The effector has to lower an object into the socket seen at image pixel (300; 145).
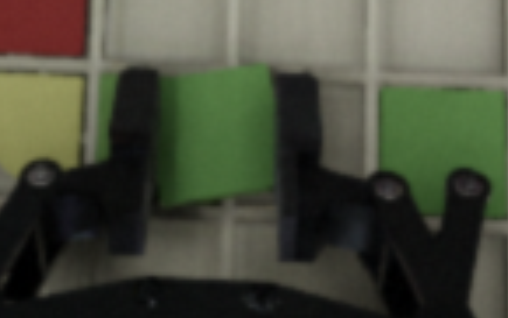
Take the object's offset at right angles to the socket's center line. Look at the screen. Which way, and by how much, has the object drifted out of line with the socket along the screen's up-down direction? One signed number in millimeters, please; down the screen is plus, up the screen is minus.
-2.1 mm
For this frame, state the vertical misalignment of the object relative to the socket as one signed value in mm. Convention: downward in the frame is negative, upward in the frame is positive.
+2.1 mm
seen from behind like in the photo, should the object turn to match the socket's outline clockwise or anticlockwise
clockwise
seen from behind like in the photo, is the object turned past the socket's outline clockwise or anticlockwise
anticlockwise
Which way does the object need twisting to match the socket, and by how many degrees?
Clockwise, 11°
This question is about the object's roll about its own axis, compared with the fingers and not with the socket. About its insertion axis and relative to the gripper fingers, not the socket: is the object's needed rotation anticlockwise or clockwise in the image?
clockwise
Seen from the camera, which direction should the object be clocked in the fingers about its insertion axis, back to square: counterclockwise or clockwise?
clockwise
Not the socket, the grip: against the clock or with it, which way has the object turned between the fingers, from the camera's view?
against
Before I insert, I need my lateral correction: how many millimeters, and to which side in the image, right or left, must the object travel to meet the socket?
17.6 mm, right
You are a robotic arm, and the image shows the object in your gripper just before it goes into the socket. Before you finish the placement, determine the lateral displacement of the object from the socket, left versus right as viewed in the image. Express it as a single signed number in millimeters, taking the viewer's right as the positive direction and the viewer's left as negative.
-17.6 mm
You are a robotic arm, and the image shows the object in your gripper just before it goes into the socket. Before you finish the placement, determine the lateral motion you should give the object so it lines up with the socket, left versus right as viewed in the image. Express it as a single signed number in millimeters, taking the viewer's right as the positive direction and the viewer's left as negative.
+17.6 mm
